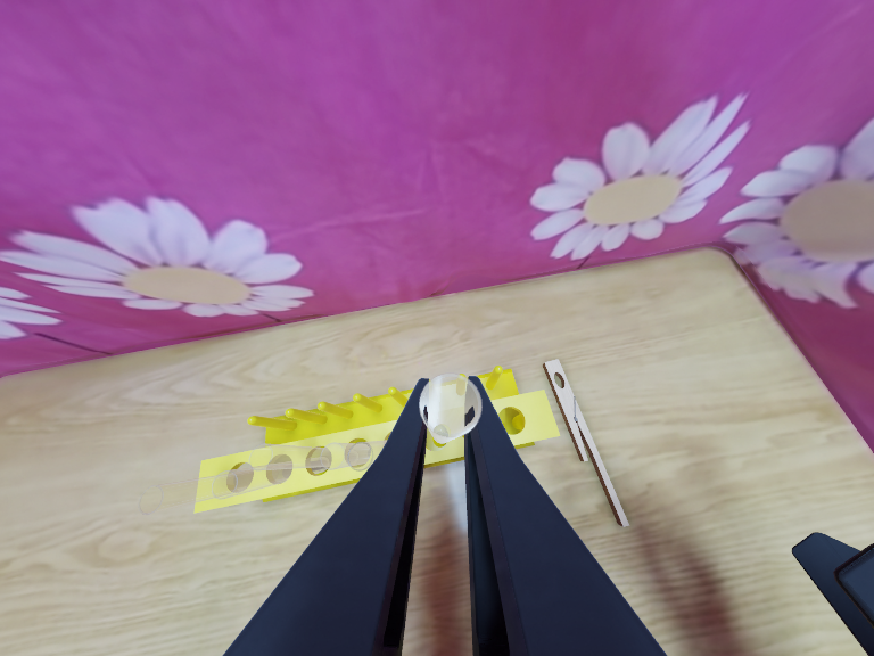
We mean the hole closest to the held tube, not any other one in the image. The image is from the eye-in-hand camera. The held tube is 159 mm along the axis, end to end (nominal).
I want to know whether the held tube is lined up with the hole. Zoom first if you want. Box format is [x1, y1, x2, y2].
[340, 350, 460, 470]
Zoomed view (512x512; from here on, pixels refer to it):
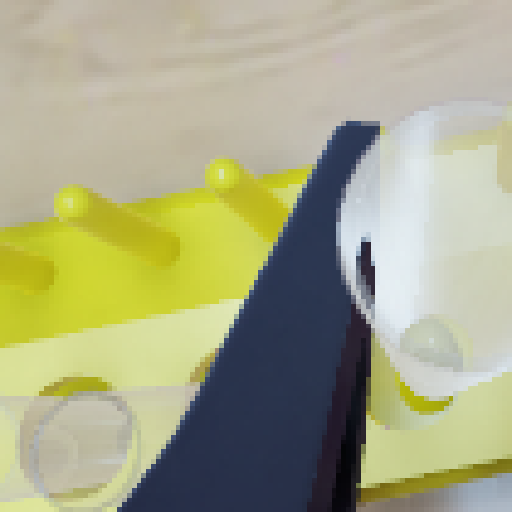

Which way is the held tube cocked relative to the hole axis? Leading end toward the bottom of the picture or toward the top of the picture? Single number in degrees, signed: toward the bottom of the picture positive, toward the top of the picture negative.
0

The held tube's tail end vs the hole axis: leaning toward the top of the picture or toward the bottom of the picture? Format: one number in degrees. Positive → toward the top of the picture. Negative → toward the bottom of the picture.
0

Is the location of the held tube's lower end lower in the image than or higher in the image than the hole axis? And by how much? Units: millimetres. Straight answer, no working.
Higher, 0.8 mm

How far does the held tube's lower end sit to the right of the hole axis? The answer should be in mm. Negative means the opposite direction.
6.7

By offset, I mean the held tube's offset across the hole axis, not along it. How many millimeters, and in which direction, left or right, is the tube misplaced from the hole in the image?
6.7 mm, right
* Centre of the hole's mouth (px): (405, 368)
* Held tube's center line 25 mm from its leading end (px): (437, 351)
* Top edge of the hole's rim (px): (405, 307)

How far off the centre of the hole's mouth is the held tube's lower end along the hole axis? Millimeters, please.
Can't tell exactly when looking along the axis: roughly 8 to 33 mm. A side view would settle it.
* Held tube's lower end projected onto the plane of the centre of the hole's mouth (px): (440, 363)
